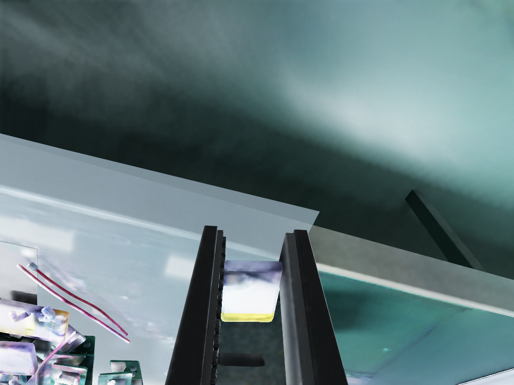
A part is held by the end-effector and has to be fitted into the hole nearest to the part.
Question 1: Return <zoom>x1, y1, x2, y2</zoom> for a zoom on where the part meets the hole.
<zoom>180, 195, 370, 385</zoom>
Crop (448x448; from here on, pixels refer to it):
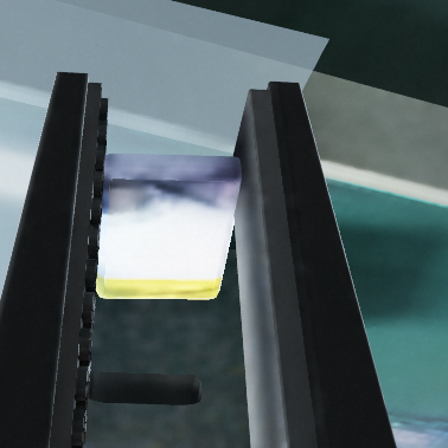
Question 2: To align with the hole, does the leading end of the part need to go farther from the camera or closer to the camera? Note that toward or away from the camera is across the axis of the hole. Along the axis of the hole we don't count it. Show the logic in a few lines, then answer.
Leading end at [157, 290], hole at [144, 388]
Gap along the axis ≈ 26.1 mm
Pushed straight in, it lands at [145, 370]
Its miss has a component of 17.6 px farther from the camera
Scale that way ≈ 5.21 px/mm
Offset = 17.6 / 5.21 = 3.4 mm
=> Closer
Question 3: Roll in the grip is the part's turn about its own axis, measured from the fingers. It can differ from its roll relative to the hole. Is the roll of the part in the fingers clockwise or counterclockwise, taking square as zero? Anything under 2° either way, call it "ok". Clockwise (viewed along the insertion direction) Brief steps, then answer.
Across its leading end, its midline runs from [96, 289] to [217, 290]
Square in the fingers, that would run from [96, 288] to [217, 292]
So it's rolled about 1° counterclockwise
=> ok
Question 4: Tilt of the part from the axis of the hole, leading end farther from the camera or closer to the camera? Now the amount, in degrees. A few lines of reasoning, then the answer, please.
If it were straight, the part would be seen about 34° from end-on
It's seen about 32° from end-on
Its rear end leans 34 - 32 = 2° closer to the camera, so its leading end points farther from the camera
=> Farther, 2°
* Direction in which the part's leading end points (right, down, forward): [-0.09, 0.81, 0.58]
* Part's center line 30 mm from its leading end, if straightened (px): [174, 171]
